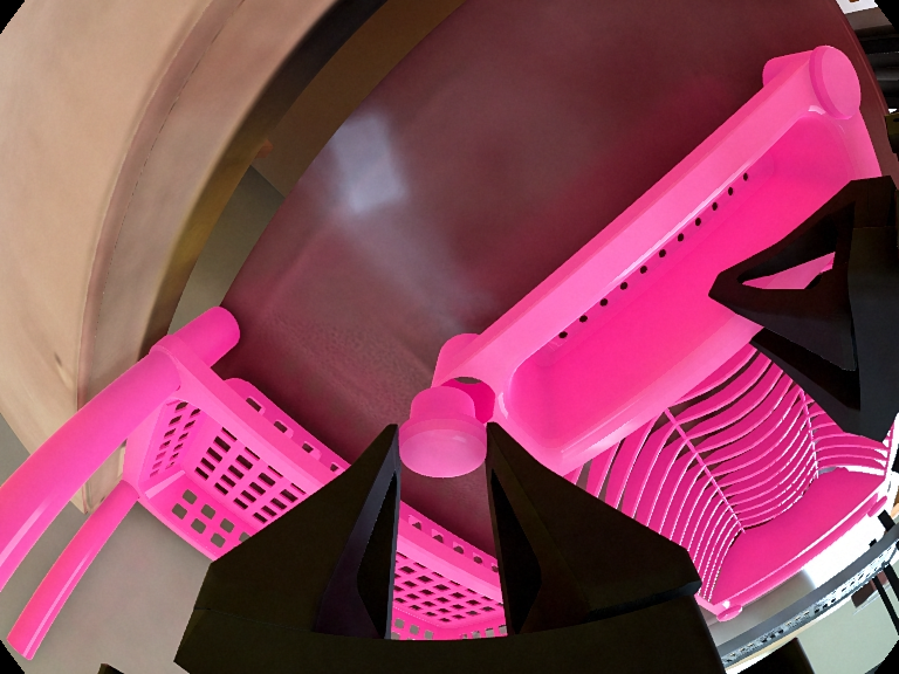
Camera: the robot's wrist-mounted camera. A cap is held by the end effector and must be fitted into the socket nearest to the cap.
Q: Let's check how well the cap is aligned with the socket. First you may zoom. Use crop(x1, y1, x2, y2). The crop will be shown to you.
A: crop(340, 330, 510, 500)
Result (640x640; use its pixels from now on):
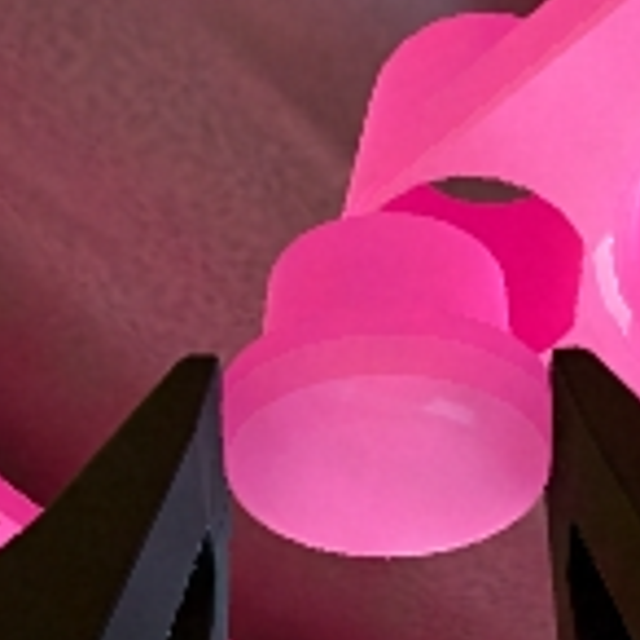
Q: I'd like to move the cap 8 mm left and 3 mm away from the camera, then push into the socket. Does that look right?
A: Not yet. That move goes the wrong way. Swing the cap's rear end 7 degrees left and 10 degrees toward the camera, pivoting on its leading end. Shift the cap 8 mm right and 3 mm away from the camera. Then guide it straight in.
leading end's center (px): (386, 295)
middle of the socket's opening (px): (472, 277)
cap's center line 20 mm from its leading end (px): (387, 474)
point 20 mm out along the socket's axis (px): (459, 412)
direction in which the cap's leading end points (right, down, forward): [-0.02, -0.61, 0.79]
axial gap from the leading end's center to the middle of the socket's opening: 9 mm
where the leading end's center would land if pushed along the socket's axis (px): (396, 240)
